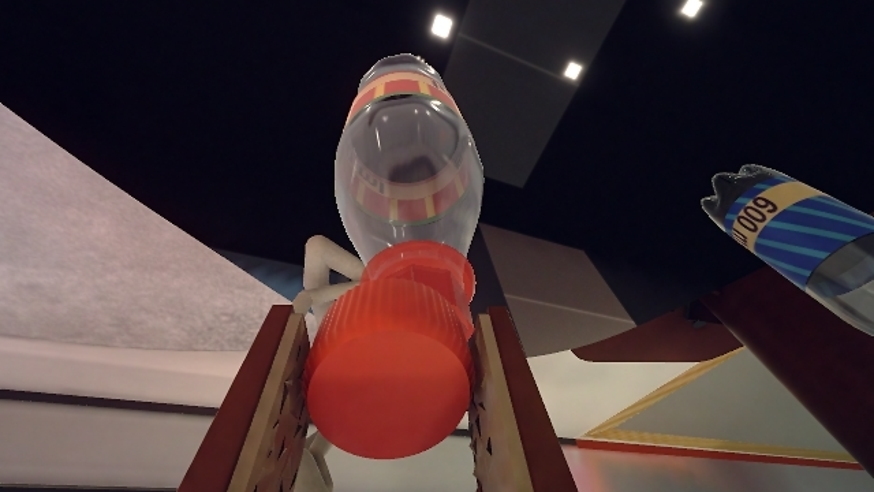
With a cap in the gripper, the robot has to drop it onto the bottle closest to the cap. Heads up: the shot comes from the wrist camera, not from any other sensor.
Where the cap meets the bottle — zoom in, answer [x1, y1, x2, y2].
[290, 182, 600, 492]
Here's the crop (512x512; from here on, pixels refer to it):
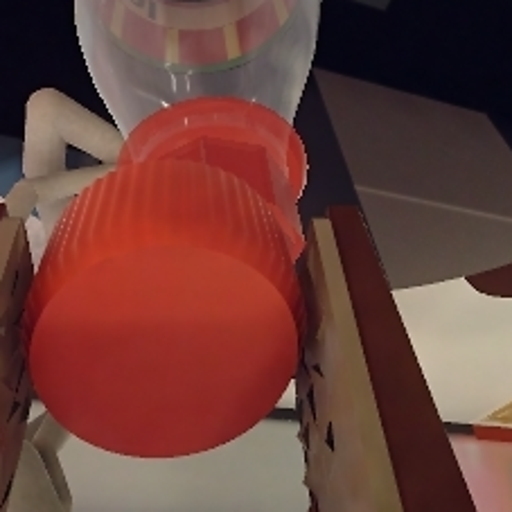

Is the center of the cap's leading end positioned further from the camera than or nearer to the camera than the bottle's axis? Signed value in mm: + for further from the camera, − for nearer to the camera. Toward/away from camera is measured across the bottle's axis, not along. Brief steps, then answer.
Leading end at (168, 266), bottle at (219, 255)
Gap along the axis ≈ 6.6 mm
Pushed straight on, it lands at (169, 227)
Its miss has a component of 31.7 px nearer to the camera
Scale that way ≈ 4.74 px/mm
Offset = 31.7 / 4.74 = 6.7 mm
So: -6.7

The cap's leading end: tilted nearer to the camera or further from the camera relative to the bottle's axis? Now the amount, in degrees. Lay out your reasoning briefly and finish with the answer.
Leading end at (168, 266)
10 mm back along its center line: (168, 319)
If it were straight, that would be at (168, 338)
The difference has a component of 14.9 px nearer to the camera
At about 5.14 px/mm, that's 14.9 / 5.14 = 2.9 mm
Its tail end leans asin(2.9 / 10) = 17° that way, so its leading end points further from the camera
So: 17 degrees further

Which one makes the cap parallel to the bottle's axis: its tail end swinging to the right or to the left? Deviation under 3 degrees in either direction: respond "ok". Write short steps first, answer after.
Leading end at (168, 266)
10 mm back along its center line: (168, 319)
If it were straight, that would be at (168, 338)
The difference has a component of 0.9 px to the right
At about 8.97 px/mm, that's 0.9 / 8.97 = 0.1 mm
Its tail end leans asin(0.1 / 10) = 1° that way, so its leading end points to the left
So: ok
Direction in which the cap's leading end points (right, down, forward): [-0.11, -0.33, 0.94]
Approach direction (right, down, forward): [-0.10, -0.59, 0.80]
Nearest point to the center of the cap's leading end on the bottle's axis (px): (222, 294)
